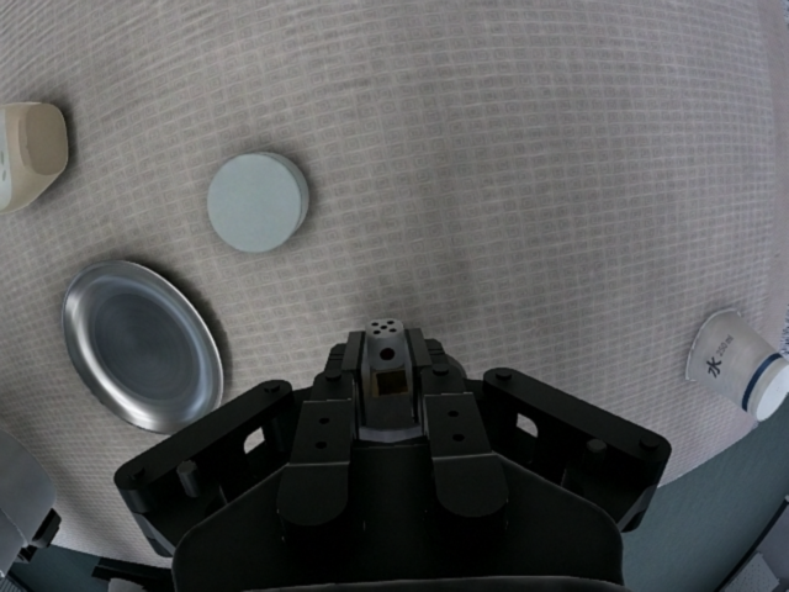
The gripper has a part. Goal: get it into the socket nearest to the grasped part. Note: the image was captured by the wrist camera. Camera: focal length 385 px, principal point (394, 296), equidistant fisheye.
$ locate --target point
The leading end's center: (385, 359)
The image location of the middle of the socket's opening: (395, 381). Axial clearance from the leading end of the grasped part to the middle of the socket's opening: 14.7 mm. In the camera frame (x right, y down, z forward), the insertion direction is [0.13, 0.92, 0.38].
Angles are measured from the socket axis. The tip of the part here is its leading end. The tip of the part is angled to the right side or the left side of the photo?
It is angled to the left side.

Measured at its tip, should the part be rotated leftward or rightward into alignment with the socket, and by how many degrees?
Rightward, 5°

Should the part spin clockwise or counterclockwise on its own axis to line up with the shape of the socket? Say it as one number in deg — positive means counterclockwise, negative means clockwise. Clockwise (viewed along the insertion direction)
-6

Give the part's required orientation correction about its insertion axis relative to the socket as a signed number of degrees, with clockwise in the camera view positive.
6°

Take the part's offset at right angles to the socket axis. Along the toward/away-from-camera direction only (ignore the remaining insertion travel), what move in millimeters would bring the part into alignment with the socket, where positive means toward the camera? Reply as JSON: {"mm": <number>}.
{"mm": -3.3}

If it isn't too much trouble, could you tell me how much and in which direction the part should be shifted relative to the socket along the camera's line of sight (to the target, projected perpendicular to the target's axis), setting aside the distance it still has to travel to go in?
3.3 mm away from the camera

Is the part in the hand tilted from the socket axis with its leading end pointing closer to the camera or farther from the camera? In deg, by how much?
Farther, 4°

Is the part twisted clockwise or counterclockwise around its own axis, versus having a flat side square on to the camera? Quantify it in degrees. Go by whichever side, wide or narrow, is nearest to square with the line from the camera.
Counterclockwise, 5°
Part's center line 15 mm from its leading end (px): (384, 330)
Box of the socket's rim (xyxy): [375, 368, 417, 395]
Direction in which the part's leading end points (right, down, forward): [0.04, 0.90, 0.43]
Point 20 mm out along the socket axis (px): (389, 344)
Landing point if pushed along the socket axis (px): (390, 386)
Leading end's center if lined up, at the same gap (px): (391, 354)
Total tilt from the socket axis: 6°
